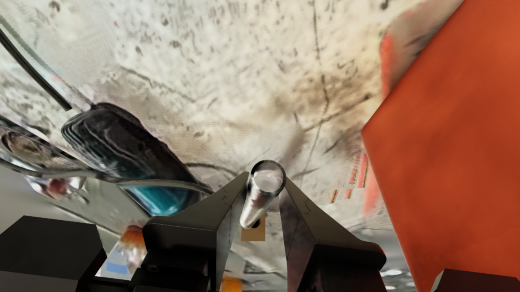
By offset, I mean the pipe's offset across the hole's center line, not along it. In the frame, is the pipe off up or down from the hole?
down

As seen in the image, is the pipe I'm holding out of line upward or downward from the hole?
downward

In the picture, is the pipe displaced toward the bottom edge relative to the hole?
Yes

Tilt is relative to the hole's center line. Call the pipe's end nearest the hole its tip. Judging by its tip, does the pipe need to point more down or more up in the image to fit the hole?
up

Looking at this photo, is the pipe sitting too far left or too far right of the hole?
It's sitting too far left.
